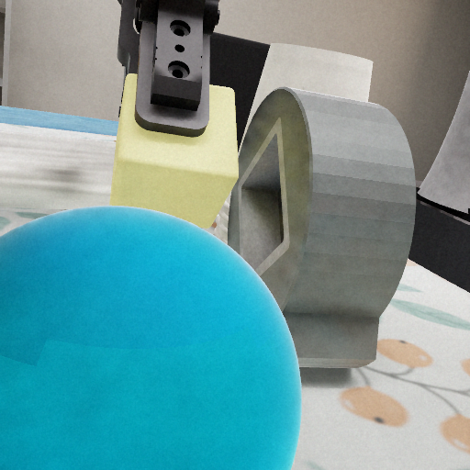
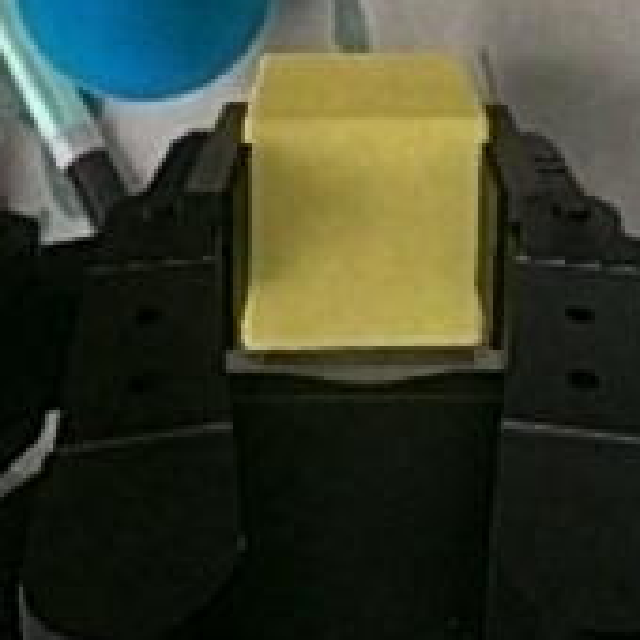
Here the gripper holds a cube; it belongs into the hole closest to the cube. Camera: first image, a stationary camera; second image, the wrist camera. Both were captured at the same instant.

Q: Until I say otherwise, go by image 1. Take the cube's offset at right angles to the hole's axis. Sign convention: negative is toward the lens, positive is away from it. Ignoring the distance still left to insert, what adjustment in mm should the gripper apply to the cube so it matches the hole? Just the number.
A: -8.2
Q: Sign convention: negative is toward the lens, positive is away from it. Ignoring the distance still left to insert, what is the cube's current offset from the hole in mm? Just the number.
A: 8.2
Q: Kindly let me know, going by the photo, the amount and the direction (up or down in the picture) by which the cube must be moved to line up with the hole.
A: Down, 14.9 mm
